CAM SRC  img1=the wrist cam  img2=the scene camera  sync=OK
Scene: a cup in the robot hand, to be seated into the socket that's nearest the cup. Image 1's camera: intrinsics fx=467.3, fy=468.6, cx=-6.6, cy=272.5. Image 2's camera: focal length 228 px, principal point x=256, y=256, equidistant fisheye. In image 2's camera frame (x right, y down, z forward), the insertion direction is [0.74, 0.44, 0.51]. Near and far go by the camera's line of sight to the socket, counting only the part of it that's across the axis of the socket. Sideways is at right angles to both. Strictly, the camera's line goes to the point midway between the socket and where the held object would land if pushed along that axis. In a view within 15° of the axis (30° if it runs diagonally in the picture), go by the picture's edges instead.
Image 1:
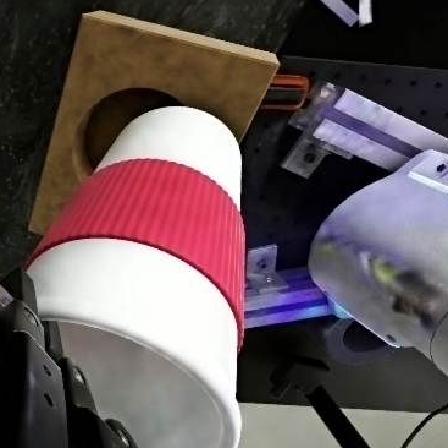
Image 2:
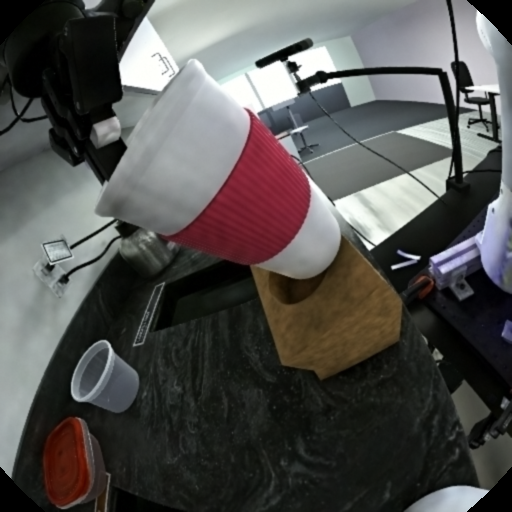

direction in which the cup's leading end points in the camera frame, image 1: [0.42, -0.66, 0.63]
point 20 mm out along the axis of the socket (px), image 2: x=281, y=256
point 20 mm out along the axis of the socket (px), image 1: x=127, y=164
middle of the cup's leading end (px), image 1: x=172, y=163
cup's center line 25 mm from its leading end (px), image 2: x=291, y=231
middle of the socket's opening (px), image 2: x=296, y=266
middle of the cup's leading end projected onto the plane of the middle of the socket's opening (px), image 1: x=174, y=159
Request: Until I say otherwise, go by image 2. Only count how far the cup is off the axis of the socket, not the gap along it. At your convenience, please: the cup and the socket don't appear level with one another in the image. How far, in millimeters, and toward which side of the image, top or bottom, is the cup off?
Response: Toward the top, 22.7 mm
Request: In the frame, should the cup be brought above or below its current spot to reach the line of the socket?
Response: Below
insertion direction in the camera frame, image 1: [0.41, -0.48, 0.78]
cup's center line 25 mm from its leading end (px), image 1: x=164, y=188
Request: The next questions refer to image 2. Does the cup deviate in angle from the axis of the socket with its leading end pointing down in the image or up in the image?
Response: up
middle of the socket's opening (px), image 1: x=133, y=154
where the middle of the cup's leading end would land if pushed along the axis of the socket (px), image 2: x=311, y=246
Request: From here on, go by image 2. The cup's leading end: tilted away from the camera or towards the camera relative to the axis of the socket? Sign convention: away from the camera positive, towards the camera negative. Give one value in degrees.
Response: +13
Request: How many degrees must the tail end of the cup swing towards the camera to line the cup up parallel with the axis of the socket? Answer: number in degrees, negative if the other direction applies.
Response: -13
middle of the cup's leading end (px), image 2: x=306, y=242
